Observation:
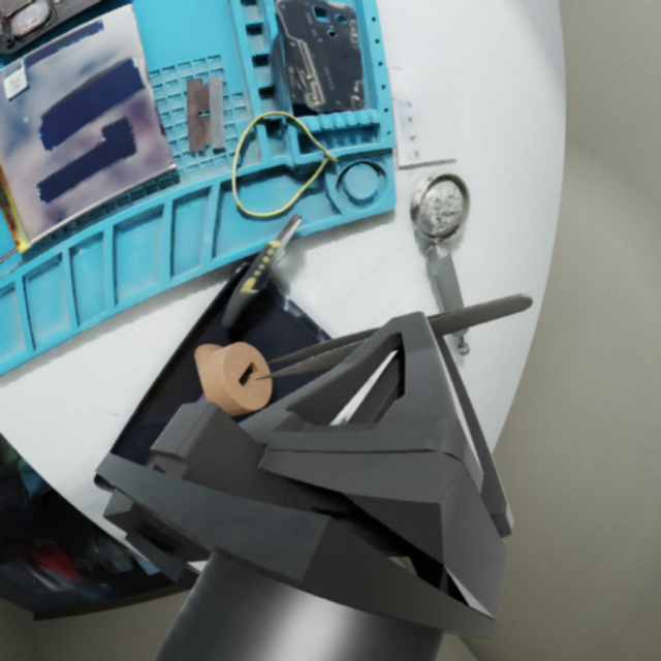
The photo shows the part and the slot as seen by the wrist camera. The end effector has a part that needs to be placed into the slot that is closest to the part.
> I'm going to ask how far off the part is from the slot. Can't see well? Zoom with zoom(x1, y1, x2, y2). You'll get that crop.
zoom(200, 310, 330, 440)
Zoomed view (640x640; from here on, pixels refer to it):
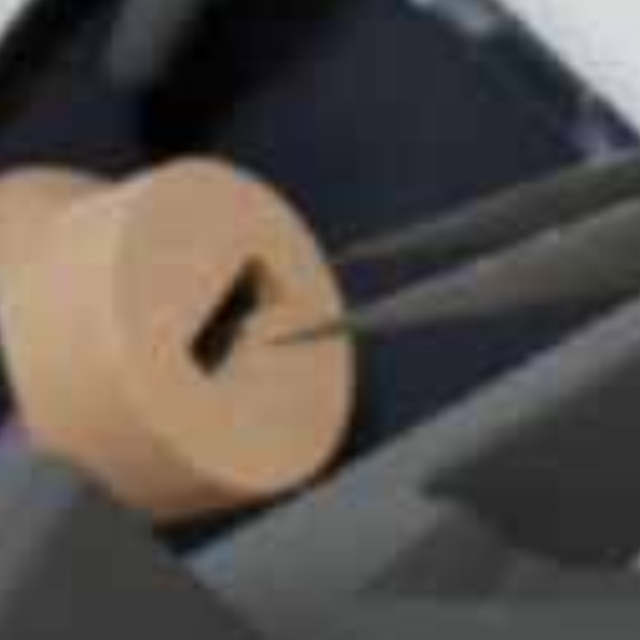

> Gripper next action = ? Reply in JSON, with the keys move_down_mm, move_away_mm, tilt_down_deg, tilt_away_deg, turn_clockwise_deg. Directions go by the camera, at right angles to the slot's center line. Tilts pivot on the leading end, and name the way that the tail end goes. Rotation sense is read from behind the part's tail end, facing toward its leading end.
{"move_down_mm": 0.0, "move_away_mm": 3.8, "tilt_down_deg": -4, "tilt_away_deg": 8, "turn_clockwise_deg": 3}

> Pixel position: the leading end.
(294, 303)

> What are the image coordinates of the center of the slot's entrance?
(239, 323)

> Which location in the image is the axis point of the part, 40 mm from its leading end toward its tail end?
(578, 231)

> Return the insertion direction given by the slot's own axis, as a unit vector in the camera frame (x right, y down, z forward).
[-0.84, 0.33, 0.43]

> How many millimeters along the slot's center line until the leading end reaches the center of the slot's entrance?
12.0 mm

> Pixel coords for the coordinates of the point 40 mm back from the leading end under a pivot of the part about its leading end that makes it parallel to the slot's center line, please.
(598, 193)

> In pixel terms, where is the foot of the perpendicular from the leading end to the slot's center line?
(315, 296)

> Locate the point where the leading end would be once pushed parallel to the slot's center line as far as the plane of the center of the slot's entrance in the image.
(218, 330)
